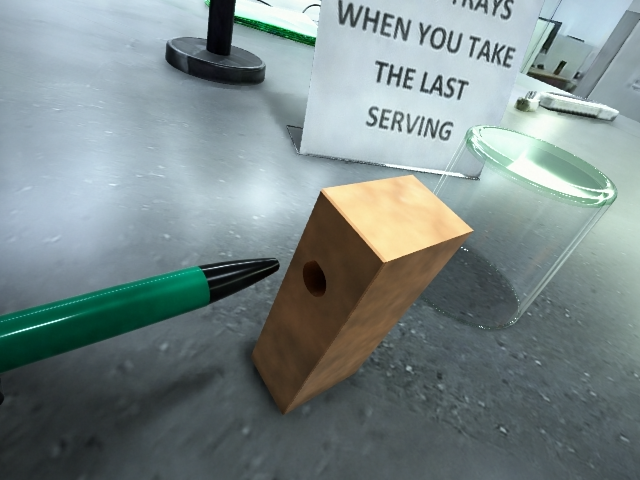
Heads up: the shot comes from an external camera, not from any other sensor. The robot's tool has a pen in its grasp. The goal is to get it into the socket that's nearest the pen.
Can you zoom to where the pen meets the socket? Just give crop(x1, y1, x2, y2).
crop(90, 140, 350, 400)
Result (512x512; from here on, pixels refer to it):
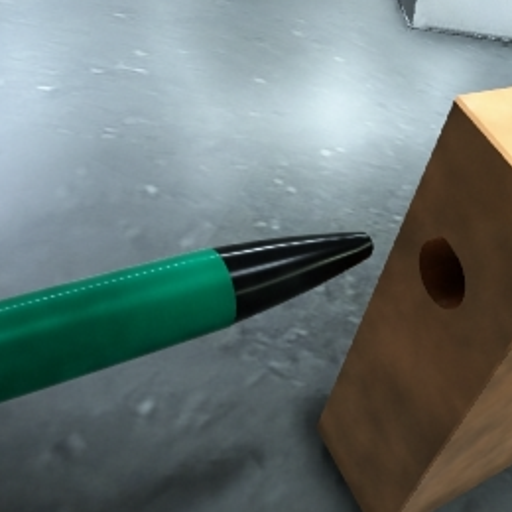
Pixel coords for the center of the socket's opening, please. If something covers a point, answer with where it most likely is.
(441, 272)
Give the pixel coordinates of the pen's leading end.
(367, 244)
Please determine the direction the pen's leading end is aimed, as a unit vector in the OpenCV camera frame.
[0.74, -0.20, 0.64]
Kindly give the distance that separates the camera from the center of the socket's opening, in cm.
10.7 cm
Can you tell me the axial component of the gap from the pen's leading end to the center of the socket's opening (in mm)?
9.6
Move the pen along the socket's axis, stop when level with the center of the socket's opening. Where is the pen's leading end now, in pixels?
(421, 228)
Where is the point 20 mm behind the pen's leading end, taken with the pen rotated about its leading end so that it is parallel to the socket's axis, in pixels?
(231, 282)
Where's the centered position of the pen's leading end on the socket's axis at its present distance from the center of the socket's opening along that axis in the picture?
(387, 290)
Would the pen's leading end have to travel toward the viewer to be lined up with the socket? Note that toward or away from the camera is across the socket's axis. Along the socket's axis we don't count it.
yes
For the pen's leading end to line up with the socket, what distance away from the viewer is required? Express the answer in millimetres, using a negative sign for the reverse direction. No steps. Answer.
-1.6
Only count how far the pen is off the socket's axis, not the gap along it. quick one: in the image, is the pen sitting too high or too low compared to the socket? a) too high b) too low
a
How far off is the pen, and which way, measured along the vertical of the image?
7.0 mm toward the top
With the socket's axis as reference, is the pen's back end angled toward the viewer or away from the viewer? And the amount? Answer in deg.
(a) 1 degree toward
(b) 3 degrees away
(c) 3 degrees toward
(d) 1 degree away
c
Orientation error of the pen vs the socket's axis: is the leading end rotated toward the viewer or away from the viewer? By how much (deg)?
3 degrees away
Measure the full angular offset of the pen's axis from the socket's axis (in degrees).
3
